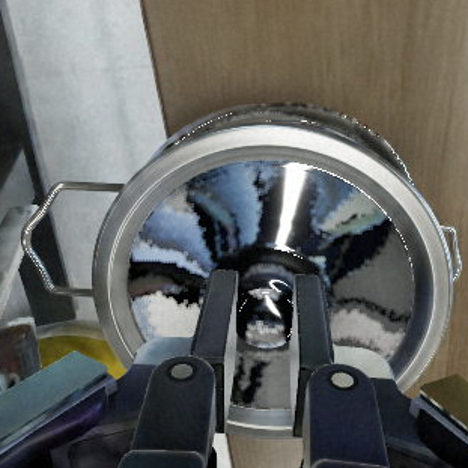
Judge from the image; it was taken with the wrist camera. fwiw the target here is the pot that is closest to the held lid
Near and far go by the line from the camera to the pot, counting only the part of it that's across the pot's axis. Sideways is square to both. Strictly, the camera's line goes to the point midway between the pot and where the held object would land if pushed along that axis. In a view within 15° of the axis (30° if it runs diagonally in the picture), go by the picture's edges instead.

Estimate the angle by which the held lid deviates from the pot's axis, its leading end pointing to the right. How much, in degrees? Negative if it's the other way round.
16
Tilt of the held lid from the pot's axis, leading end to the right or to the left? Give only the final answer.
Right
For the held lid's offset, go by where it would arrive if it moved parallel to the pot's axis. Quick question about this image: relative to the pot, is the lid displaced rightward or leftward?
It's displaced leftward.
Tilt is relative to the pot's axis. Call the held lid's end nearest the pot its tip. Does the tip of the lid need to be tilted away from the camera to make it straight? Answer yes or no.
no
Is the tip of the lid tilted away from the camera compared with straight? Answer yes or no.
yes
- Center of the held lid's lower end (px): [267, 297]
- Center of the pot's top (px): [274, 267]
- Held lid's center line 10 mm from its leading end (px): [265, 317]
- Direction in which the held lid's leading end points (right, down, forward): [0.09, -0.41, 0.91]
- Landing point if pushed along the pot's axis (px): [254, 271]
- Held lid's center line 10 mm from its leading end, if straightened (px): [277, 317]
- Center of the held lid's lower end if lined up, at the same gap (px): [289, 293]
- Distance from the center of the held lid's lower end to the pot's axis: 6.4 mm
